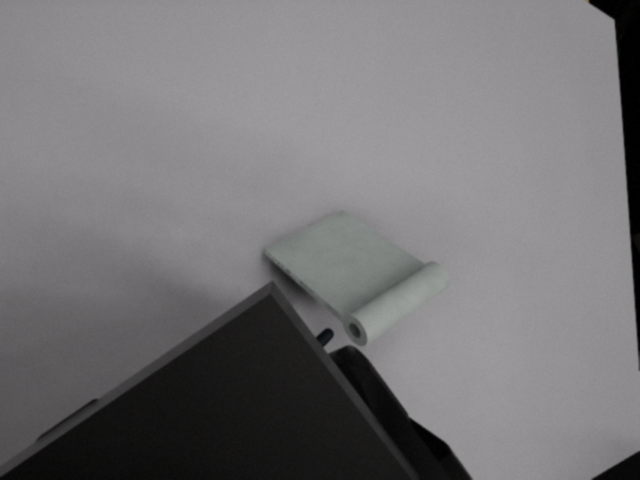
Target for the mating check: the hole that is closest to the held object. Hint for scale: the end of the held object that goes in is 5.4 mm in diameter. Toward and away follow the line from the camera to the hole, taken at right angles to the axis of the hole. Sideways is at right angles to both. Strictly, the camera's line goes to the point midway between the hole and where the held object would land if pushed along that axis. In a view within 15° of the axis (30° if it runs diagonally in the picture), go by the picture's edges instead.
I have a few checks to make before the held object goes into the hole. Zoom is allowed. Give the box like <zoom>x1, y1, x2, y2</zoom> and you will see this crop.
<zoom>300, 260, 400, 360</zoom>
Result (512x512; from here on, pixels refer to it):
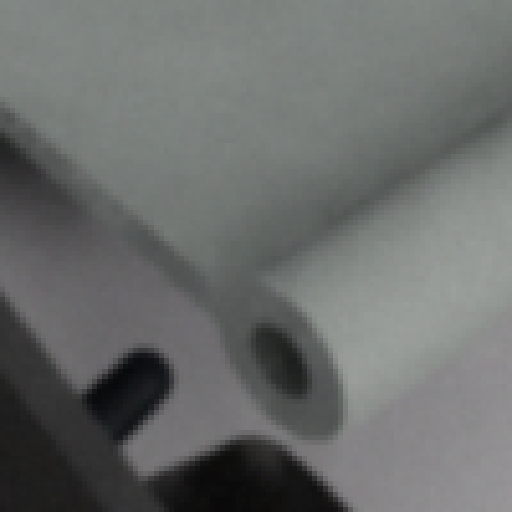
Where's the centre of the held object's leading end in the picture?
[163, 359]
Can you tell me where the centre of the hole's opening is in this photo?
[280, 361]
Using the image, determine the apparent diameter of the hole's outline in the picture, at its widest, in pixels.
85 px
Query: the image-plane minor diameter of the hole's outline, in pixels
42 px
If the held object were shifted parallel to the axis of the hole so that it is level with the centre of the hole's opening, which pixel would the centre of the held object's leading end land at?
[272, 290]
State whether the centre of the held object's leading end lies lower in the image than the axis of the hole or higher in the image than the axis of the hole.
Higher
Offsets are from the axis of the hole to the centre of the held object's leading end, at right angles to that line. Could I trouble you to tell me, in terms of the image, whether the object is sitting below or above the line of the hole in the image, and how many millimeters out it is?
Above, 4.5 mm
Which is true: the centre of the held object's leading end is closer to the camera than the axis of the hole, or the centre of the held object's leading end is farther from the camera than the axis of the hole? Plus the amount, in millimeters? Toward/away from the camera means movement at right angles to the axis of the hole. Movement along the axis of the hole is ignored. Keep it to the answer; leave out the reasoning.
Closer, 4.5 mm
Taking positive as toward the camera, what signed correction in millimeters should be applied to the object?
-4.5 mm
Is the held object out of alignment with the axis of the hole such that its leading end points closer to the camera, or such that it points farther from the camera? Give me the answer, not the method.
Closer
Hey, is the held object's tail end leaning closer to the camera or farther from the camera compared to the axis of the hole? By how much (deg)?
Farther, 18°
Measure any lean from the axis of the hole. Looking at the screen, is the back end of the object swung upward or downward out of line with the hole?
downward
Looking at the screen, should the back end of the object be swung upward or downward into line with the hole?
upward
